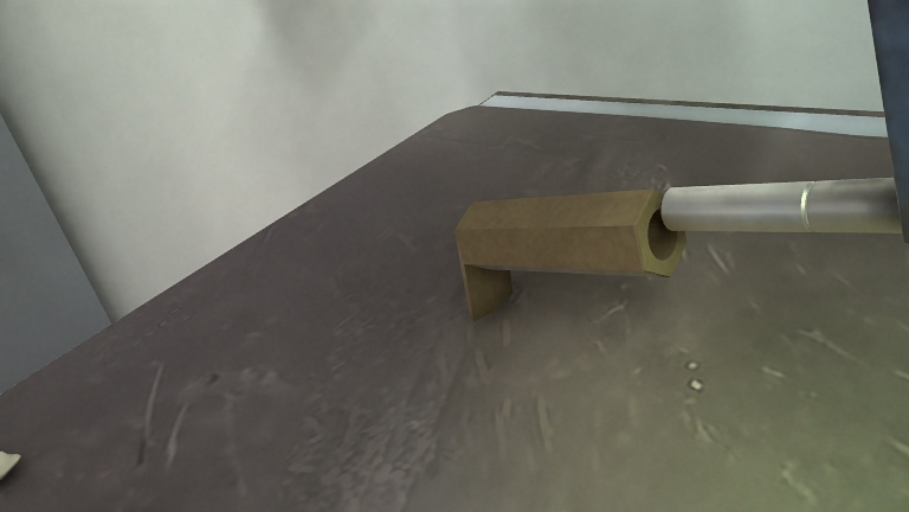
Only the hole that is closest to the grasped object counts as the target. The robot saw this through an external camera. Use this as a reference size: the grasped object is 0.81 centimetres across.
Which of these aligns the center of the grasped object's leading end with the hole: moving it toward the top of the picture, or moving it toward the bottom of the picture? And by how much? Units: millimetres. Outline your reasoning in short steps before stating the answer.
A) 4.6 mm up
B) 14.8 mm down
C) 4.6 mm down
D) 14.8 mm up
Leading end at [669, 209], hole at [662, 234]
Gap along the axis ≈ 1.6 mm
Pushed straight in, it lands at [662, 209]
Its miss has a component of 24.6 px toward the top of the picture
Scale that way ≈ 5.3 px/mm
Offset = 24.6 / 5.3 = 4.6 mm
=> C

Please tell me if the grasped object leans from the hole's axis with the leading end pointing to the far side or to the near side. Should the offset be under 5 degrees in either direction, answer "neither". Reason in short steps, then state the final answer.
If it were straight, the grasped object would be seen about 59° from end-on
It's seen about 59° from end-on
Its rear end leans 59 - 59 = 0°
=> neither
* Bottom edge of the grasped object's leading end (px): [669, 230]
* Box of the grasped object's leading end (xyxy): [657, 187, 681, 230]
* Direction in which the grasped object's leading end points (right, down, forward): [-0.65, -0.04, 0.76]
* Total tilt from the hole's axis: 1 degree
